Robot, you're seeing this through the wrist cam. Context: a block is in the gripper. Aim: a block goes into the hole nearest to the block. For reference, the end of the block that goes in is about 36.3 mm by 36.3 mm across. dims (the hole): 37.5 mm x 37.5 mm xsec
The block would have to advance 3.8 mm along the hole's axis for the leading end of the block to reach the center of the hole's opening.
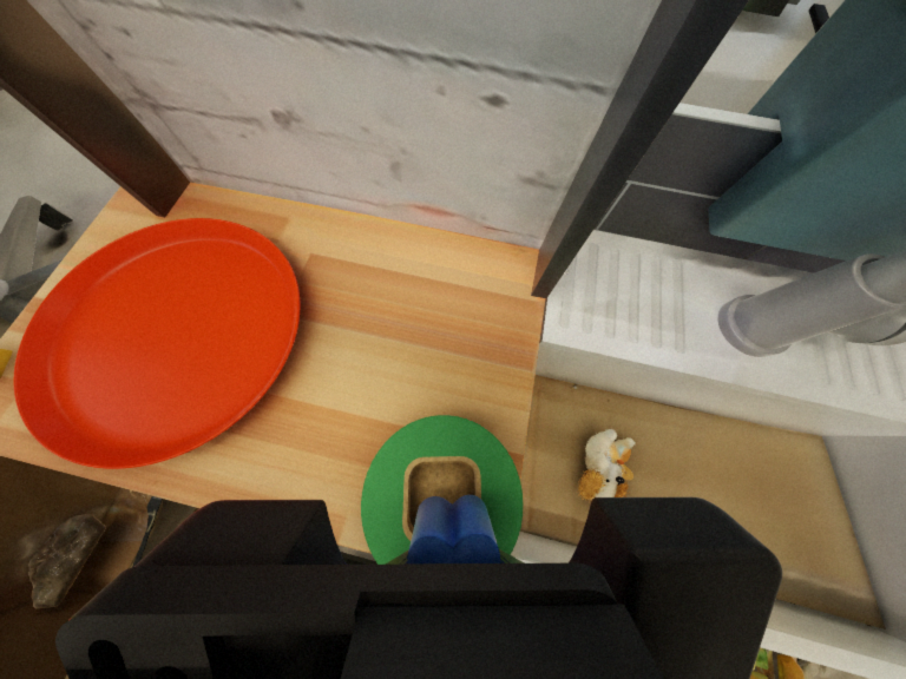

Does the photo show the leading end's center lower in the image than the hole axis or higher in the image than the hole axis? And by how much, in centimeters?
lower, 1.5 cm

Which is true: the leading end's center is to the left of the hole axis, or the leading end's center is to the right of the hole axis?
right

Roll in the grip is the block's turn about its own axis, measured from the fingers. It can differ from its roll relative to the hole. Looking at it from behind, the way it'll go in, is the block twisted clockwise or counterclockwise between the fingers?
counterclockwise

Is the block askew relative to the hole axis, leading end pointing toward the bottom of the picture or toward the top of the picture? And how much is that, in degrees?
up, 9.6°

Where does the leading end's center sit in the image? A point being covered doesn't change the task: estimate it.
(452, 532)

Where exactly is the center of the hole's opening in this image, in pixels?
(442, 498)

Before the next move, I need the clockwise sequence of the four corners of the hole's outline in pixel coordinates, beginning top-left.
(409, 461), (475, 460), (478, 538), (406, 539)

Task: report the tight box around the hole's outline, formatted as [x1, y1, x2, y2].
[406, 460, 478, 539]

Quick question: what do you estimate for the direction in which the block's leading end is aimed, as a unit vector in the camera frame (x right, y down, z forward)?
[-0.01, 0.16, 0.99]

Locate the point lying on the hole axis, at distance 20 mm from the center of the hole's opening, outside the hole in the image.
(441, 507)

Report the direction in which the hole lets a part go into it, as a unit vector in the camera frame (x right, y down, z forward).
[-0.02, 0.32, 0.95]

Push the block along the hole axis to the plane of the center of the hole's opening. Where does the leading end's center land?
(452, 530)
